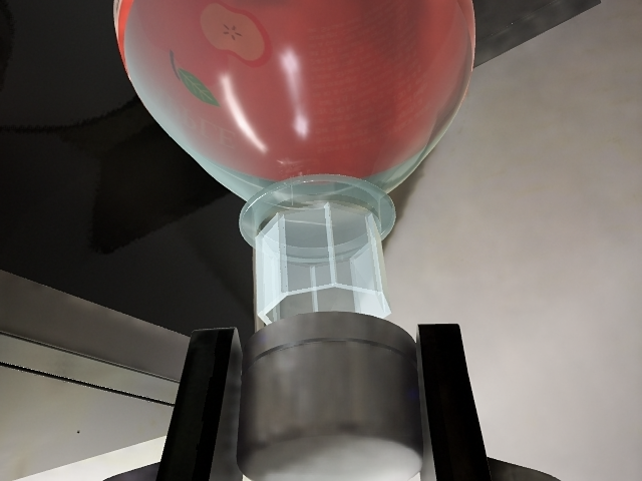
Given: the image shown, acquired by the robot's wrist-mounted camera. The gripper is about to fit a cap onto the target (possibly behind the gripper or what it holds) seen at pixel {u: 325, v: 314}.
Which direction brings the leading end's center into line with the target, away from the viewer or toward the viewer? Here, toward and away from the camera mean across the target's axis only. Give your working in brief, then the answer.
Leading end at [330, 356], target at [325, 314]
Gap along the axis ≈ 9.7 mm
Pushed straight on, it lands at [326, 307]
Its miss has a component of 6.9 px toward the viewer
Scale that way ≈ 2.16 px/mm
Offset = 6.9 / 2.16 = 3.2 mm
Final answer: away
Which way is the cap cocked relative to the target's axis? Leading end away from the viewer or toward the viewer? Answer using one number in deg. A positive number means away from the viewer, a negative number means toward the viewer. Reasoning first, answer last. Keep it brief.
If it were straight, the cap would be seen about 70° from end-on
It's seen about 62° from end-on
Its rear end leans 70 - 62 = 8° toward the viewer, so its leading end points away from the viewer
Final answer: 8
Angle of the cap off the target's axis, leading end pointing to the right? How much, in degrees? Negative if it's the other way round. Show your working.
Leading end at [330, 356]
20 mm back along its center line: [332, 468]
If it were straight, that would be at [339, 473]
The difference has a component of 6.9 px to the left
At about 6.22 px/mm, that's 6.9 / 6.22 = 1.1 mm
Its rear end leans asin(1.1 / 20) = 3° that way, so its leading end points to the right
Final answer: 3
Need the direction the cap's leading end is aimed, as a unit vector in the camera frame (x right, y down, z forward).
[-0.01, -0.78, 0.63]
